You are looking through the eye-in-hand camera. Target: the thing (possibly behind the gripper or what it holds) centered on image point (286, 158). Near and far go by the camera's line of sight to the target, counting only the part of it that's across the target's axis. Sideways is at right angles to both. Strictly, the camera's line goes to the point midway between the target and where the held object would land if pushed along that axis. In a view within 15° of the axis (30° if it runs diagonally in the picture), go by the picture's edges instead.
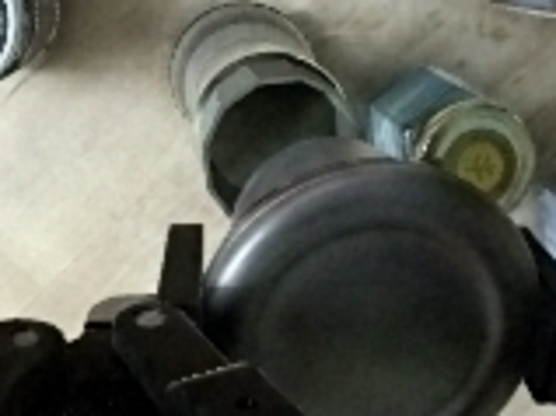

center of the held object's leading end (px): (328, 231)
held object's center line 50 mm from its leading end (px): (364, 316)
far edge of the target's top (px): (323, 229)
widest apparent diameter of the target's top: 168 px
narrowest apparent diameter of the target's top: 160 px
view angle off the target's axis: 15°
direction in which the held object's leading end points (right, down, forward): [-0.01, -0.30, 0.96]
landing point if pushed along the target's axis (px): (322, 219)
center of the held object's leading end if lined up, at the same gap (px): (291, 168)
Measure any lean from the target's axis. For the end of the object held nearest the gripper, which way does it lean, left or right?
left
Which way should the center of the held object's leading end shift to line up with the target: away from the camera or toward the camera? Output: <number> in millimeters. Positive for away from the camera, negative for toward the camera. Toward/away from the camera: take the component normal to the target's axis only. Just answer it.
-19
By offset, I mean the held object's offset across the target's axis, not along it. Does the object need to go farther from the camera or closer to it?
Closer to the camera, by 19 mm.
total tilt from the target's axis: 2°
